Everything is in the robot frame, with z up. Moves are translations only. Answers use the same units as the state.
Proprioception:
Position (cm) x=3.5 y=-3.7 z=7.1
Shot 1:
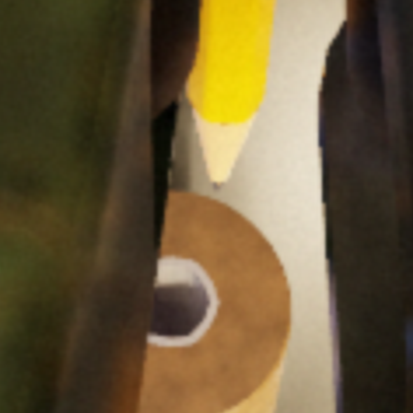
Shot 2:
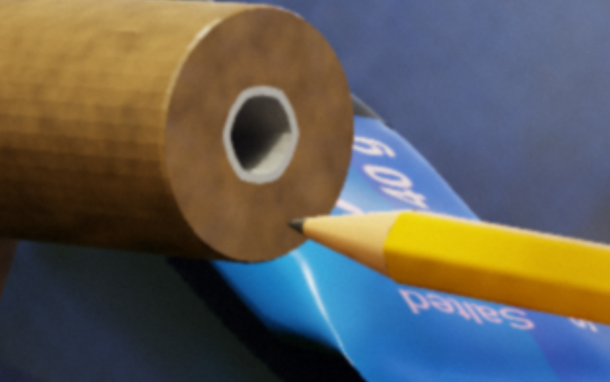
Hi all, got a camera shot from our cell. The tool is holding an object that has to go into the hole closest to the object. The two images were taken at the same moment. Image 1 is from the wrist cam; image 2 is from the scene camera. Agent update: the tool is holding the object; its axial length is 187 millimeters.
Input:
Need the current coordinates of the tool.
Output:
x=3.5 y=-3.7 z=7.1
